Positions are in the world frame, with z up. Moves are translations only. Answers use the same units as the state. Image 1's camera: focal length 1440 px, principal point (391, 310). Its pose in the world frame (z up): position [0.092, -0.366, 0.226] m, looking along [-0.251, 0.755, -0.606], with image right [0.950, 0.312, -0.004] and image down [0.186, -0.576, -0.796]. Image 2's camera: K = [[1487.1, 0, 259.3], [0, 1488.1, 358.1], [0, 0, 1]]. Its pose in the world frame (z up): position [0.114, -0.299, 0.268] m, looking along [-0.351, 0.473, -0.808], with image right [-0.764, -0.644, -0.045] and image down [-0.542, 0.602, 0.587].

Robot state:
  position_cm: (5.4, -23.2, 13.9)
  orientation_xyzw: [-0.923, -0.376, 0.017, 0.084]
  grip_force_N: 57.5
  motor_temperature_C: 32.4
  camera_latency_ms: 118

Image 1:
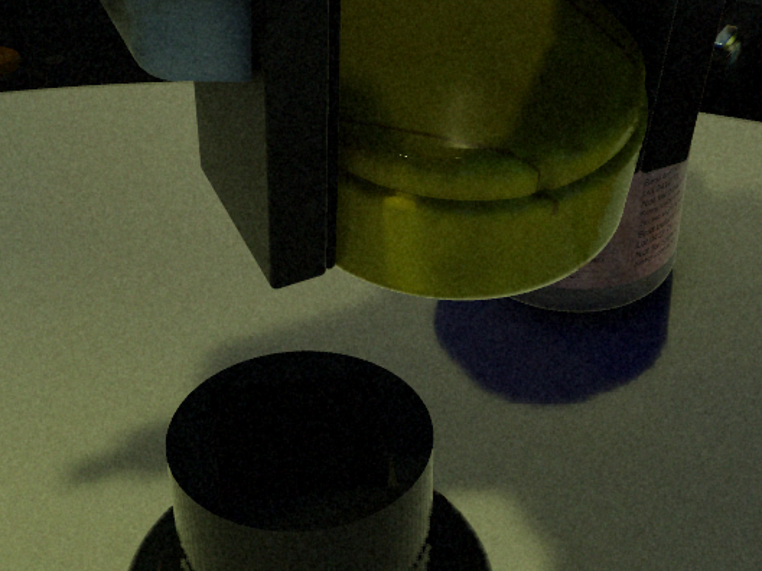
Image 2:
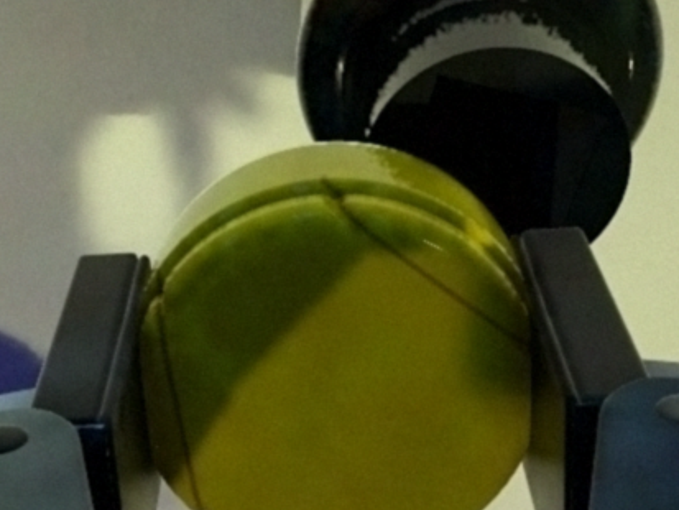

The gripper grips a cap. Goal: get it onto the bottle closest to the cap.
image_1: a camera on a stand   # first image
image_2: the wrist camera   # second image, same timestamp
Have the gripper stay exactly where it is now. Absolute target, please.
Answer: (5.4, -23.2, 13.9)
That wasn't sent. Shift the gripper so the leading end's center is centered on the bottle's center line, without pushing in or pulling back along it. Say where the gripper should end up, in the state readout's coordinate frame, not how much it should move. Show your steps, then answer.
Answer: Now at (5.4, -23.2, 13.9)
Move by (-1.4, -1.3, 0.0)
x: 5.4 - 1.4 = 4.0
y: -23.2 - 1.3 = -24.5
z: 13.9 + 0.0 = 13.9
Answer: (4.0, -24.5, 13.9)
